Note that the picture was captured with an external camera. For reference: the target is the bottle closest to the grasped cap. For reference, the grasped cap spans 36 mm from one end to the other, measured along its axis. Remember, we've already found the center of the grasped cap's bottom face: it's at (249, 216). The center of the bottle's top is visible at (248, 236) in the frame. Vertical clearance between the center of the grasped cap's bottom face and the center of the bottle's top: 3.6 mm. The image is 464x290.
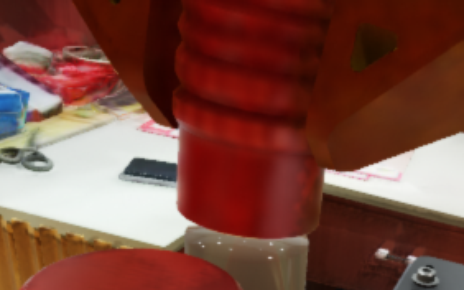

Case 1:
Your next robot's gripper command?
Tilt the grasped cap's upper end 2° left and 4° to the near side, pivoting on its lower end. Then slide it straight on.
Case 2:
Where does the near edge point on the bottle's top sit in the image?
(247, 263)
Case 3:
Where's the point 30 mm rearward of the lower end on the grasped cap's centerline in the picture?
(266, 12)
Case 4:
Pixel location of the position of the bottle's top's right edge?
(308, 241)
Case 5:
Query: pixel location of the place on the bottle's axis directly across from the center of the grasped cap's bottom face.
(249, 215)
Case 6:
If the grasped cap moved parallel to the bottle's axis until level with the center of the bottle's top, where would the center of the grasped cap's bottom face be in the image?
(249, 237)
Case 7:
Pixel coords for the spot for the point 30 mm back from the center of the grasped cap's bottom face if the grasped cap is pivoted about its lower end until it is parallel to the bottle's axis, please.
(256, 12)
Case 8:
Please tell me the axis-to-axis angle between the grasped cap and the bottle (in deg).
5°
